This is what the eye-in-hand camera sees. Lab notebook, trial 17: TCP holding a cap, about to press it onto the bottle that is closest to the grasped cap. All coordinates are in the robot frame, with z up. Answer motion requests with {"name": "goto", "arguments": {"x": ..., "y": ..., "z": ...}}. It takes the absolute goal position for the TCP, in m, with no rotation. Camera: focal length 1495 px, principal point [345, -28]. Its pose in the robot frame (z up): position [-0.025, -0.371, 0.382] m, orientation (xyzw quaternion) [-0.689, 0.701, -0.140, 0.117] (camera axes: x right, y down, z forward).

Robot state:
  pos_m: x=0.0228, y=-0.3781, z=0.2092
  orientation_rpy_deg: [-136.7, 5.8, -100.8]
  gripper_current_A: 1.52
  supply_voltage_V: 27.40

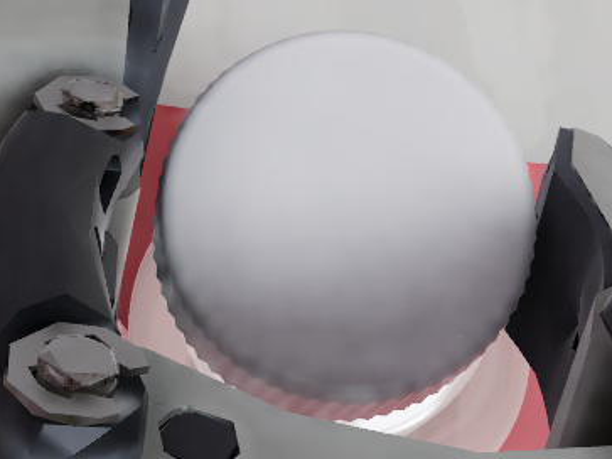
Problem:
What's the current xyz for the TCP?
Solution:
x=0.0228, y=-0.3781, z=0.2092
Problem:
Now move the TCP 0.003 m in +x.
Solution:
{"name": "goto", "arguments": {"x": 0.0258, "y": -0.3781, "z": 0.2092}}
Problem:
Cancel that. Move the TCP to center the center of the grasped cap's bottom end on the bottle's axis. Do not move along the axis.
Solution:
{"name": "goto", "arguments": {"x": 0.0227, "y": -0.3789, "z": 0.2092}}
